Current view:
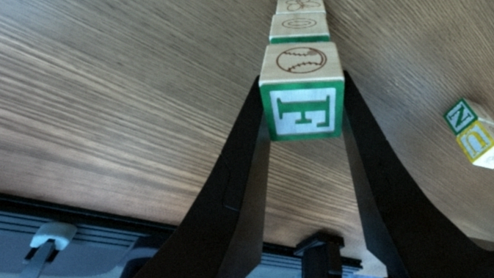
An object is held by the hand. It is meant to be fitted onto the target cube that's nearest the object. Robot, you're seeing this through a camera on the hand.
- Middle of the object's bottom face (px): (303, 70)
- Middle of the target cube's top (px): (302, 62)
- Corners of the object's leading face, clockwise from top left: (267, 43), (334, 41), (333, 92), (275, 95)
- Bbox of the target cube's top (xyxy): [269, 35, 329, 85]
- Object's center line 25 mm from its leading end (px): (304, 105)
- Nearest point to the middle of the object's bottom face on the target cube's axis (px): (302, 76)
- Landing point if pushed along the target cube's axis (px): (302, 55)
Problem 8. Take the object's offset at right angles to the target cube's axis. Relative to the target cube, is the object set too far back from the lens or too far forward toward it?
Too far forward toward the lens, 3.7 mm.
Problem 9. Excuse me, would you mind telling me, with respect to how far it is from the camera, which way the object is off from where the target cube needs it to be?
Too near the camera
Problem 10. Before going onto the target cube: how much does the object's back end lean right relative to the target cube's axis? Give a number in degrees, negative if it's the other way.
-1
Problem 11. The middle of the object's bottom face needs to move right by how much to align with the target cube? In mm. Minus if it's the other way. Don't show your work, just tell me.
-0.5
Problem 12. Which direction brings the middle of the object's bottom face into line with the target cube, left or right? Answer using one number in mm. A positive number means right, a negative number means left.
-0.5
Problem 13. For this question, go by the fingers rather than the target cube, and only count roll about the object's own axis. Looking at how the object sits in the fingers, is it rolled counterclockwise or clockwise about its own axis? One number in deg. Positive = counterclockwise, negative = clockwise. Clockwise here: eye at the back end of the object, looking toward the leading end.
-1
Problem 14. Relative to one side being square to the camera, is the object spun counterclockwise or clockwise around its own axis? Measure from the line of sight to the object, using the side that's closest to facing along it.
Counterclockwise
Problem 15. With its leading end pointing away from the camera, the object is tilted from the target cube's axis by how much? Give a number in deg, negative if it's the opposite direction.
1
